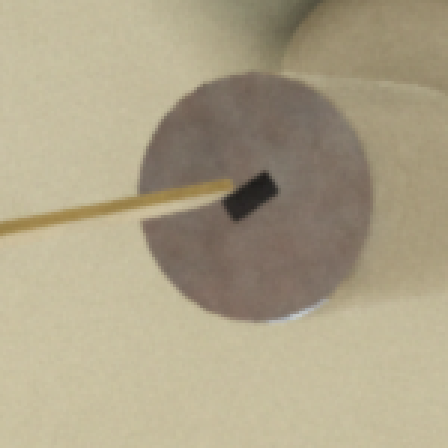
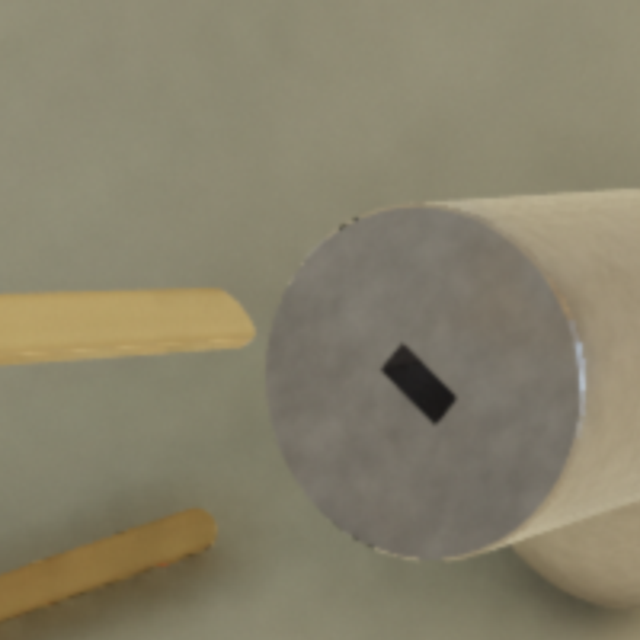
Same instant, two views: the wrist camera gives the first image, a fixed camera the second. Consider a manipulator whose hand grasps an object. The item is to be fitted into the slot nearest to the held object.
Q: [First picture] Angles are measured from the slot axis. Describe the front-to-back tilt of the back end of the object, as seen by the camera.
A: Leaning toward the camera

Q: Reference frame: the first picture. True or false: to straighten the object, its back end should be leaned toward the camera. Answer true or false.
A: false

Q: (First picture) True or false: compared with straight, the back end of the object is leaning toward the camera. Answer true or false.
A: true

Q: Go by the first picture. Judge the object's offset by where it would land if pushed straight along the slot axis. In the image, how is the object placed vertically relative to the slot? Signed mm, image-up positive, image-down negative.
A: +0.6 mm

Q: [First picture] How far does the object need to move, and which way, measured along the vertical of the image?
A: 0.6 mm toward the bottom

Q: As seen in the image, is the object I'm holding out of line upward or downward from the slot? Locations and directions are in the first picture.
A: upward

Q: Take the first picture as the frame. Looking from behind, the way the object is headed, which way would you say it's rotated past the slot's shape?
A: Clockwise.

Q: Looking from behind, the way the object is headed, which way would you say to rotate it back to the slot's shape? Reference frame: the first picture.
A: Counterclockwise.

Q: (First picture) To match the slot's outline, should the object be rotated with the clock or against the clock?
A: against

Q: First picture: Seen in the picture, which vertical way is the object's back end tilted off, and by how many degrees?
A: Down, 4°

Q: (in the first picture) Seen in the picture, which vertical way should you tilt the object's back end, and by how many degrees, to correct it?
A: Up, 4°

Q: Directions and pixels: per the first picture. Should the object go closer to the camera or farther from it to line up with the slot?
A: Farther

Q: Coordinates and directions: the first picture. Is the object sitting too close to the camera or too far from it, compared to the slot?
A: Too close
